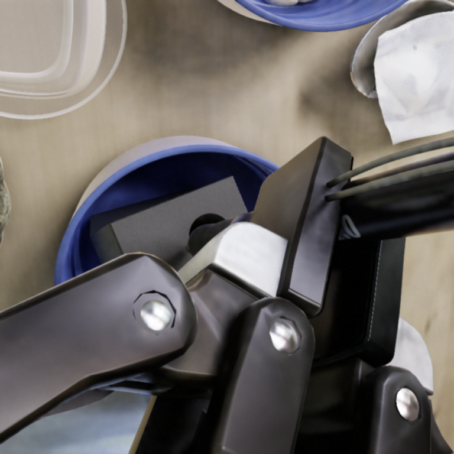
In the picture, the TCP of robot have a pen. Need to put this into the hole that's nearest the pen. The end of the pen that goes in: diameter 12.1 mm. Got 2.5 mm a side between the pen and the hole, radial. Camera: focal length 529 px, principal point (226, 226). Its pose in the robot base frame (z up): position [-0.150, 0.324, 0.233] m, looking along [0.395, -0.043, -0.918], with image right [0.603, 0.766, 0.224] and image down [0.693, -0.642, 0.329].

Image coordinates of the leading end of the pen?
(189, 247)

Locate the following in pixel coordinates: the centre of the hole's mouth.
(211, 237)

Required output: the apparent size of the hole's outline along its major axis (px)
48

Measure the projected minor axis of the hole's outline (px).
44

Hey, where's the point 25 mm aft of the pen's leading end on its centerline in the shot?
(217, 241)

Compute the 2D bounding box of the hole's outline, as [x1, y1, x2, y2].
[189, 213, 233, 261]

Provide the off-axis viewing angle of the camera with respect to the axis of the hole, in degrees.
23.3

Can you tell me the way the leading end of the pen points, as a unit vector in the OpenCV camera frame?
[-0.39, 0.11, 0.91]

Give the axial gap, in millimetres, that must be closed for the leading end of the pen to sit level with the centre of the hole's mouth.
3 mm

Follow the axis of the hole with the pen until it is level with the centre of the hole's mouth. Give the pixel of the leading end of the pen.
(186, 248)

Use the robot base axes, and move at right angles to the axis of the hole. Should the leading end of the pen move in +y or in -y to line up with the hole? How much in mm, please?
9 mm +y

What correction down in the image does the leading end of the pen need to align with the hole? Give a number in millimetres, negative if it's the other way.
-1

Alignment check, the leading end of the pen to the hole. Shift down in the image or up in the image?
Up

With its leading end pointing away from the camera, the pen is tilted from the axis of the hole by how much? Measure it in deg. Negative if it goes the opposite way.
1.1

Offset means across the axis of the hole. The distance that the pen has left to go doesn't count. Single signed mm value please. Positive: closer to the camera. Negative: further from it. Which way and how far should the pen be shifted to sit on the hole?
-10

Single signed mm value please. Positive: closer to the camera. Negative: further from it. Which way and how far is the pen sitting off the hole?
10

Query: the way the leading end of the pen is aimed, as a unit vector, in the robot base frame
[0.20, -0.41, -0.89]

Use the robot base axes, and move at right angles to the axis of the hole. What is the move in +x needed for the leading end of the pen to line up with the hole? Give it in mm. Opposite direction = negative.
4

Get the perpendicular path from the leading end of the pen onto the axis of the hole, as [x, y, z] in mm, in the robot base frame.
[4.2, 8.8, -3.4]
